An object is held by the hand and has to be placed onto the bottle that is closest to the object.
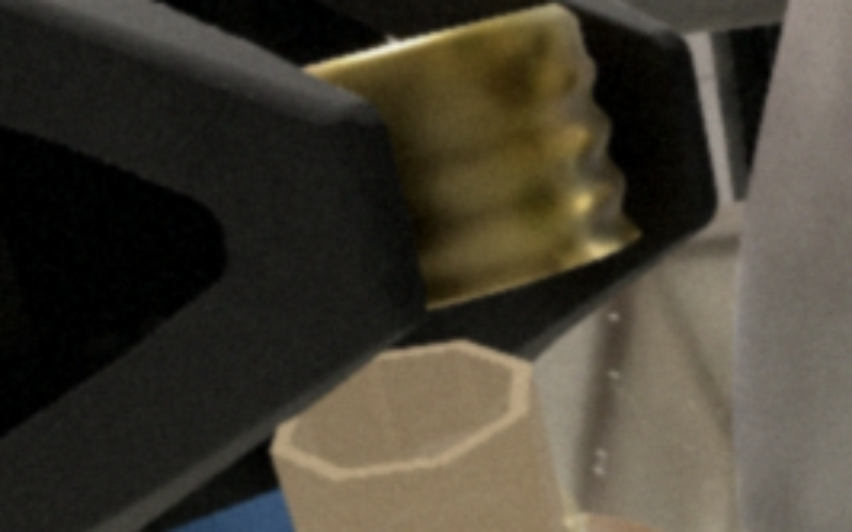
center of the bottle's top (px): (404, 406)
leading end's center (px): (474, 276)
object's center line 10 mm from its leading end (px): (439, 147)
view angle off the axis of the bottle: 63°
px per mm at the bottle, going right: 13.2
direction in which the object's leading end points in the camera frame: [0.24, 0.93, 0.26]
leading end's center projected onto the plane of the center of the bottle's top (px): (493, 355)
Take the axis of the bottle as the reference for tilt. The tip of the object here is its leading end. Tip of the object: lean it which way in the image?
Left
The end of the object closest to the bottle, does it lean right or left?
It leans right.
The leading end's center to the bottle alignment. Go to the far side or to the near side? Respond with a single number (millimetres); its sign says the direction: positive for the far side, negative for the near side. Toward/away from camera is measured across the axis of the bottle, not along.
-4.9
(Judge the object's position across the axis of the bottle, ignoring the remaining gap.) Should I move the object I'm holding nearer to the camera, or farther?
I should move it nearer.
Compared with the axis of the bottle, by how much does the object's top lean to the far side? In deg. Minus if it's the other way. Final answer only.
18
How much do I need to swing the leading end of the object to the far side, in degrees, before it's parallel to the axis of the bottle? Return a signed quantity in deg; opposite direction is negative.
18
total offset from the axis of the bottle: 9.1 mm
